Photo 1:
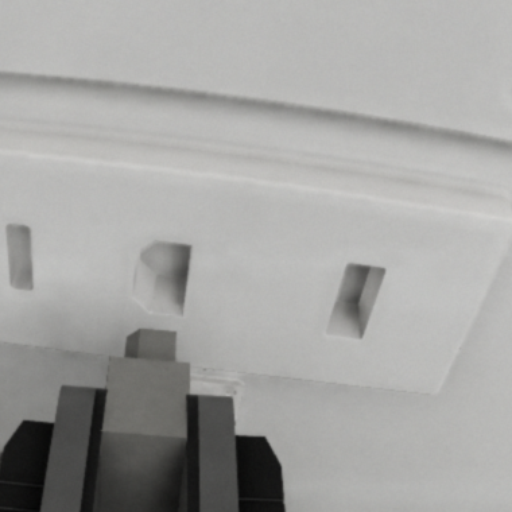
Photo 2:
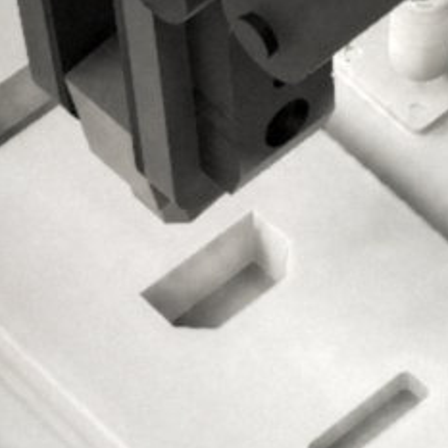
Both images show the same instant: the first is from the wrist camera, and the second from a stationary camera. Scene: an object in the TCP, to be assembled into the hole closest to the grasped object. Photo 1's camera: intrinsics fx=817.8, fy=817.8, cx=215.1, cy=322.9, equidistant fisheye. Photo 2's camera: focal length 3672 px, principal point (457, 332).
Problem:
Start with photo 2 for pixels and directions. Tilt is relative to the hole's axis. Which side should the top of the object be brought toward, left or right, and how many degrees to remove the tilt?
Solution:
Right, 8.8°
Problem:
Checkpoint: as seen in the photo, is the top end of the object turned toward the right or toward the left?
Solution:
left
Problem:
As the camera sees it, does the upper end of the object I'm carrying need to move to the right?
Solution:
Yes
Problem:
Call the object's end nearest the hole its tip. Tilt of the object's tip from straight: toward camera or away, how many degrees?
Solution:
Away, 2.9°
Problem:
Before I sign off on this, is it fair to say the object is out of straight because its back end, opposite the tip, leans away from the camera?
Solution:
No
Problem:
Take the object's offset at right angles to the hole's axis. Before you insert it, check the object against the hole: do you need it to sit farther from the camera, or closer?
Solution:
Farther
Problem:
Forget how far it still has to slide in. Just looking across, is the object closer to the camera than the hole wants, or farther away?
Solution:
closer
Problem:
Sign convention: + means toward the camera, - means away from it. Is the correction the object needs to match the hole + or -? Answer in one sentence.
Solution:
The correction is -.
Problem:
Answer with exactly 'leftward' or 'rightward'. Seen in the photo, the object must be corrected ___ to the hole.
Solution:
rightward
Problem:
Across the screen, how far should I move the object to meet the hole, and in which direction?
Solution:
1.6 mm to the right
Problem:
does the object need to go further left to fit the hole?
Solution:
no
